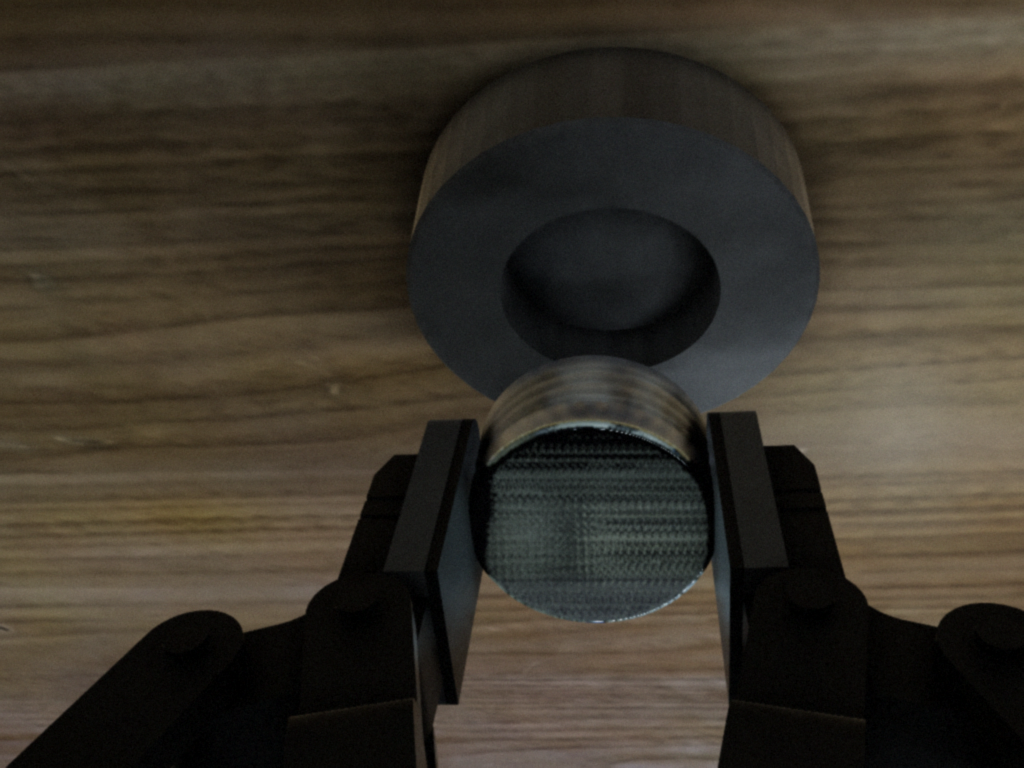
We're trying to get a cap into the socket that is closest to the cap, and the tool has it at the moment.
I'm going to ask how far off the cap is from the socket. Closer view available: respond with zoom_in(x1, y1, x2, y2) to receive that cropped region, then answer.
zoom_in(330, 100, 900, 670)
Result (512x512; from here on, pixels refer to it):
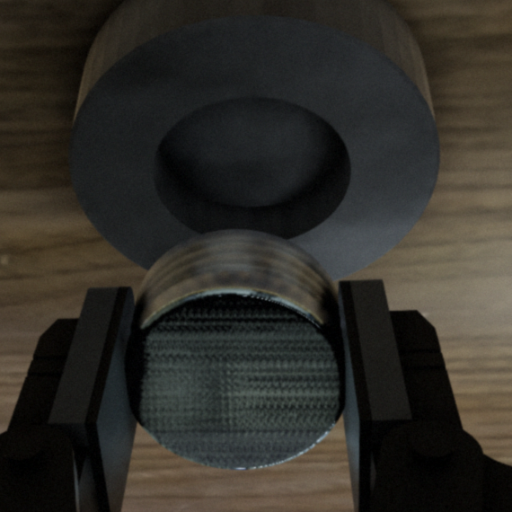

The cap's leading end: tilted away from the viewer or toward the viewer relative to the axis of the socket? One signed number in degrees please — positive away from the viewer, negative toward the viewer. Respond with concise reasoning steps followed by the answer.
If it were straight, the cap would be seen about 50° from end-on
It's seen about 34° from end-on
Its tail end leans 50 - 34 = 16° toward the viewer, so its leading end points away from the viewer
Final answer: 16

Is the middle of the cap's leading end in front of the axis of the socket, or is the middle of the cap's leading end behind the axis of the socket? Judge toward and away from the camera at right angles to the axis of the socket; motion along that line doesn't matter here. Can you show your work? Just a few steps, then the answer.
Leading end at x=237, y=319, socket at x=251, y=175
Gap along the axis ≈ 31.2 mm
Pushed straight in, it lands at x=240, y=194
Its miss has a component of 19.1 px away from the viewer
Scale that way ≈ 3.91 px/mm
Offset = 19.1 / 3.91 = 4.9 mm
Final answer: behind

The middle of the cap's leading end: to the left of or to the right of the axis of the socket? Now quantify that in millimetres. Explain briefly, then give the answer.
Leading end at x=237, y=319, socket at x=251, y=175
Gap along the axis ≈ 31.2 mm
Pushed straight in, it lands at x=240, y=194
Its miss has a component of 10.8 px to the left
Scale that way ≈ 5.29 px/mm
Offset = 10.8 / 5.29 = 2.0 mm
Final answer: left, 2.0 mm
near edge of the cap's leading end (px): x=238, y=229
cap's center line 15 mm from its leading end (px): x=235, y=373
